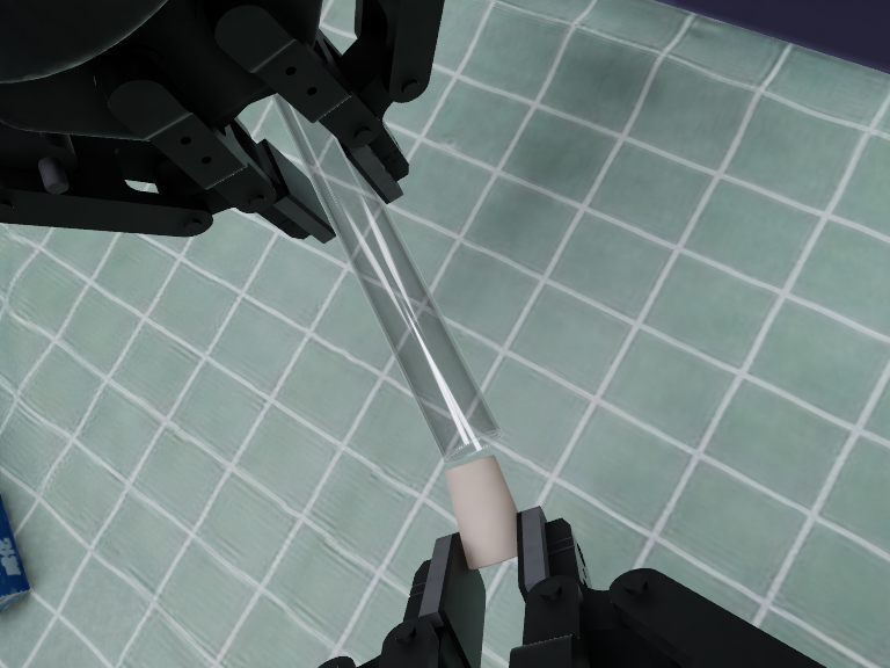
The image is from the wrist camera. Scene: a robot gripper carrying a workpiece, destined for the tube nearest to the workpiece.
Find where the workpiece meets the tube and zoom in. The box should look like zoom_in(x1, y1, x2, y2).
zoom_in(380, 380, 600, 600)
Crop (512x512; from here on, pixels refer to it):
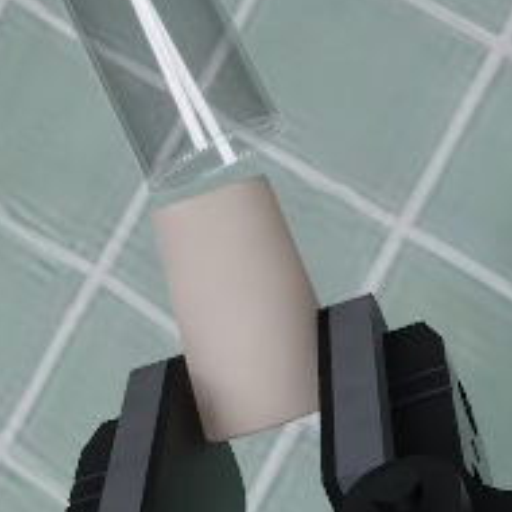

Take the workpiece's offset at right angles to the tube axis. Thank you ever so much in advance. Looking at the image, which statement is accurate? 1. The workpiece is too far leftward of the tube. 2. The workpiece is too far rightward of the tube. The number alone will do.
1

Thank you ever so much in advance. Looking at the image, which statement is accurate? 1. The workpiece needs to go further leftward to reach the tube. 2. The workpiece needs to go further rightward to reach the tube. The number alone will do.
2

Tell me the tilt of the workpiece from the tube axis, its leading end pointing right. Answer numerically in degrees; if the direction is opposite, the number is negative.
8

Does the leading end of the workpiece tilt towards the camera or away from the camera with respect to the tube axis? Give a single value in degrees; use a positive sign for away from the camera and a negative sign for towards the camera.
-7
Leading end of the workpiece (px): (207, 192)
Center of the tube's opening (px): (219, 160)
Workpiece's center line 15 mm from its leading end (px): (246, 311)
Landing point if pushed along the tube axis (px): (195, 169)
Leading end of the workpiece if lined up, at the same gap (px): (230, 183)
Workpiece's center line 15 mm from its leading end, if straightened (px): (261, 304)
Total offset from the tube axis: 4 mm
